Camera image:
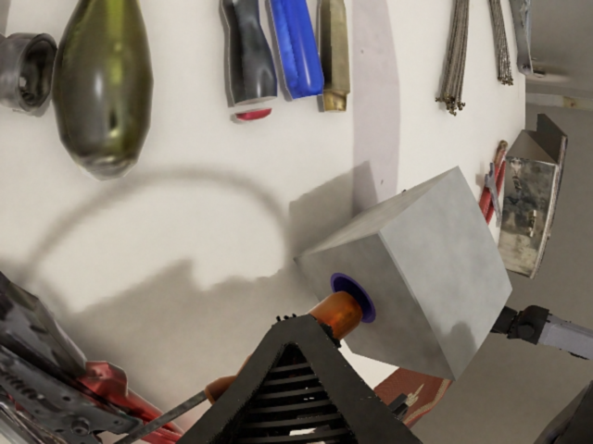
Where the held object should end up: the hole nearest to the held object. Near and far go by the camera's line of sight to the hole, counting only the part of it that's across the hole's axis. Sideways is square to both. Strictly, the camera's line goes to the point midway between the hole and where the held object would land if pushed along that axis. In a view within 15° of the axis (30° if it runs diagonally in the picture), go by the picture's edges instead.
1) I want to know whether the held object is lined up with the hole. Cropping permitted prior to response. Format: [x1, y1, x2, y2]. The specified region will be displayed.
[320, 240, 420, 340]
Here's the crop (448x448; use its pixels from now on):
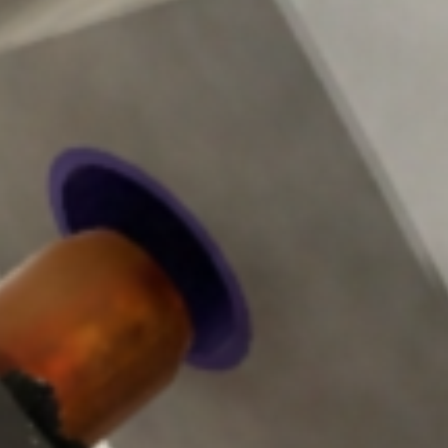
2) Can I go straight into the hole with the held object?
Yes. It's lined up and straight, so push it straight in.
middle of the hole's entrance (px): (144, 262)
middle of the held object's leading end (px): (138, 290)
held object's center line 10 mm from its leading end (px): (58, 354)
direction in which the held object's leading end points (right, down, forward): [0.78, -0.48, 0.40]
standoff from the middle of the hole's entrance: 3.1 mm
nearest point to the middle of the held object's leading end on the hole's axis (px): (121, 282)
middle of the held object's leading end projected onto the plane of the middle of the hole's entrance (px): (162, 270)
